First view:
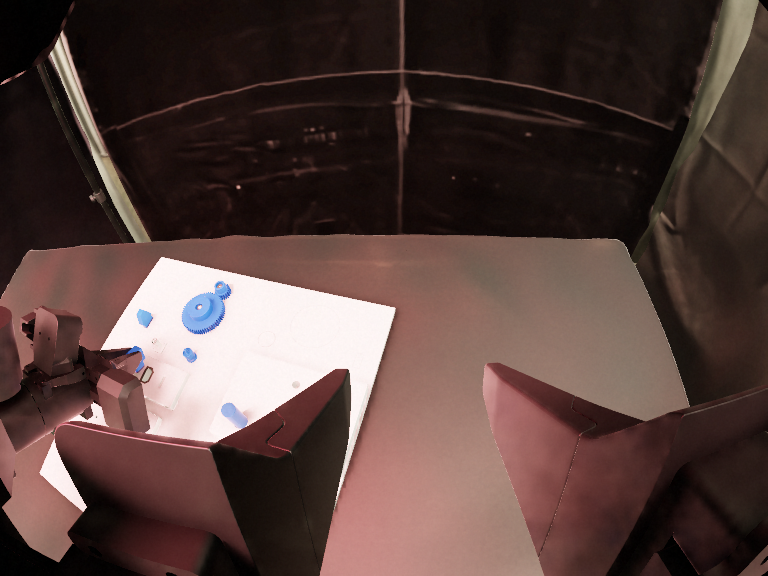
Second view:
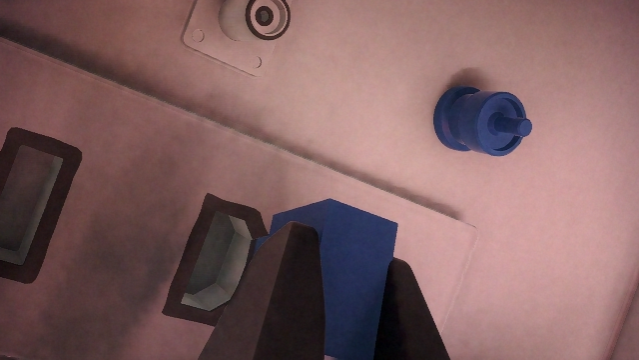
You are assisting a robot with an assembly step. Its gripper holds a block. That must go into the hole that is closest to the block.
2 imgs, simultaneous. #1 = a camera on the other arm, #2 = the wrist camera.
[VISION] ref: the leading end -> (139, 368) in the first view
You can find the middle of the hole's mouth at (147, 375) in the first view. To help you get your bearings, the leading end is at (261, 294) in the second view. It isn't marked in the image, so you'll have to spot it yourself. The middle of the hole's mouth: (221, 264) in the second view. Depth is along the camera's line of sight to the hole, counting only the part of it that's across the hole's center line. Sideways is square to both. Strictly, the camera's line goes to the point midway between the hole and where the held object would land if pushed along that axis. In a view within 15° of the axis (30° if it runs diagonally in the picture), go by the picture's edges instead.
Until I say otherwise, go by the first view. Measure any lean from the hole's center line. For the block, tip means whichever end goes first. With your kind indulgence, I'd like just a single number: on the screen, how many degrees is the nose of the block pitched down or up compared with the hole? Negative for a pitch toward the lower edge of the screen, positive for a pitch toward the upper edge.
-20°
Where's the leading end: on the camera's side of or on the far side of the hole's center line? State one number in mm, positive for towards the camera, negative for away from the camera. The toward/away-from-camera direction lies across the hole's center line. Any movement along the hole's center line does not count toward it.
1
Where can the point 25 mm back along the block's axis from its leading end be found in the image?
(133, 353)
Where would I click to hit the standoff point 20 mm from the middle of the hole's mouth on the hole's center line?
(139, 367)
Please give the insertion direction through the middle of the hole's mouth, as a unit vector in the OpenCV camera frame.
[0.01, 0.61, 0.79]
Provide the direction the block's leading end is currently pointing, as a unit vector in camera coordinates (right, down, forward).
[-0.07, 0.84, 0.53]
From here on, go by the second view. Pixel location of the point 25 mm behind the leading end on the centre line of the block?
(344, 283)
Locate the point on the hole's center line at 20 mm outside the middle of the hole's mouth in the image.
(261, 295)
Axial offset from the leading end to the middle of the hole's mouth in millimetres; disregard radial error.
19 mm
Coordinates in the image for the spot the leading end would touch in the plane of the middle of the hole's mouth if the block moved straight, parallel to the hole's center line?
(224, 265)
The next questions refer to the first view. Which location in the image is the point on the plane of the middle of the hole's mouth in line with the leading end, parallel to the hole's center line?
(147, 375)
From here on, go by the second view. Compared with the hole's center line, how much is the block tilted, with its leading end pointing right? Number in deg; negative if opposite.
-7
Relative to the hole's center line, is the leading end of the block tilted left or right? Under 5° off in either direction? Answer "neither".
Left
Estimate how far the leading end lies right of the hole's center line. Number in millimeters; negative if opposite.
1
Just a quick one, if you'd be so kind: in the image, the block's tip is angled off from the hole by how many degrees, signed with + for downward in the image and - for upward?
+19°
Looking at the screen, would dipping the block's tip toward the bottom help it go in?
No
